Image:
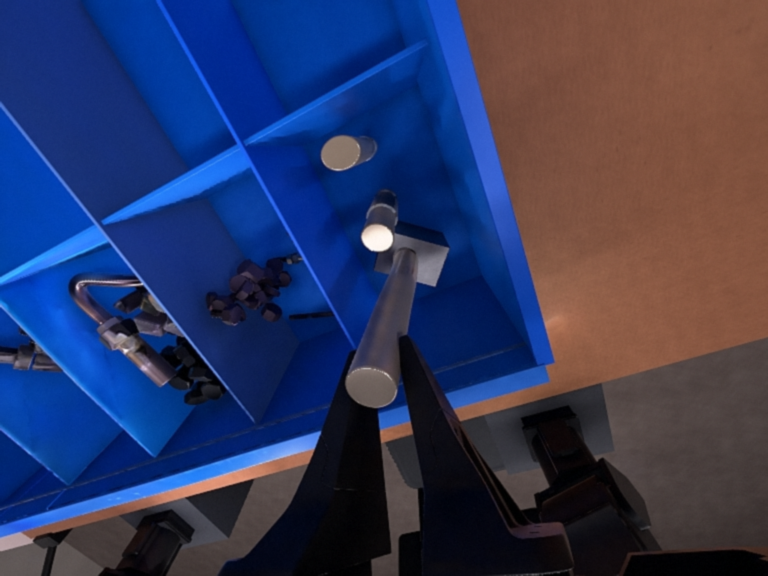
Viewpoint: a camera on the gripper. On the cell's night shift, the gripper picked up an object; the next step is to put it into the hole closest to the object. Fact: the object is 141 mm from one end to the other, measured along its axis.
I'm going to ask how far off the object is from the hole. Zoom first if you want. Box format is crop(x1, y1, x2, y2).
crop(360, 200, 460, 300)
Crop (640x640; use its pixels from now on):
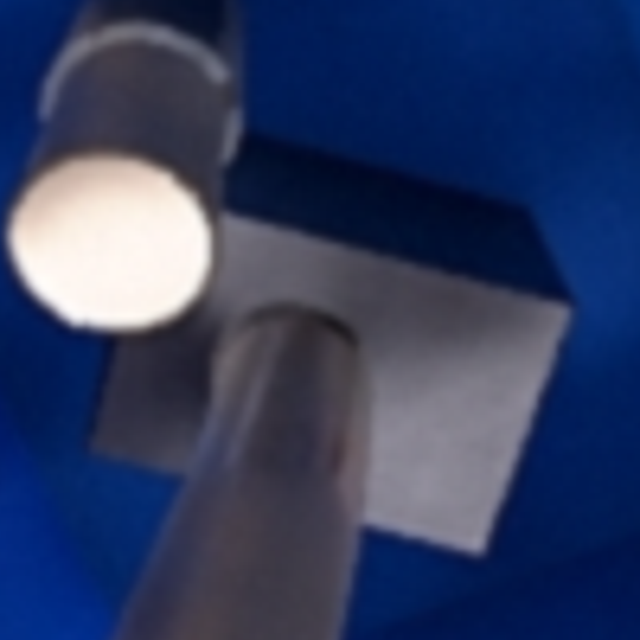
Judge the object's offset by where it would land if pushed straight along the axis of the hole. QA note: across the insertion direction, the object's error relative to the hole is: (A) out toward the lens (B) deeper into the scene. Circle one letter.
A
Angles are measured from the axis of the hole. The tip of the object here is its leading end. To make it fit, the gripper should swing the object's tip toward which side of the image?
Left
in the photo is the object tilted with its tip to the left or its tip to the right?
right
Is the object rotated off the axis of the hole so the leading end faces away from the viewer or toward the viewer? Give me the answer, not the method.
Away
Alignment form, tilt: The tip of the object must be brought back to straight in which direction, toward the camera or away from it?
The tip must be brought back 2° toward the camera.
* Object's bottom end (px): (297, 386)
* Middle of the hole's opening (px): (289, 376)
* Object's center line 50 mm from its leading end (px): (251, 551)
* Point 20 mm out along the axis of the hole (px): (292, 433)
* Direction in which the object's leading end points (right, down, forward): [0.15, -0.40, 0.91]
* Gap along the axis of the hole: 15.8 mm
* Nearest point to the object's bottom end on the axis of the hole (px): (292, 420)
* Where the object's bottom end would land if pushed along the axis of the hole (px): (294, 344)
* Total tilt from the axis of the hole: 7°
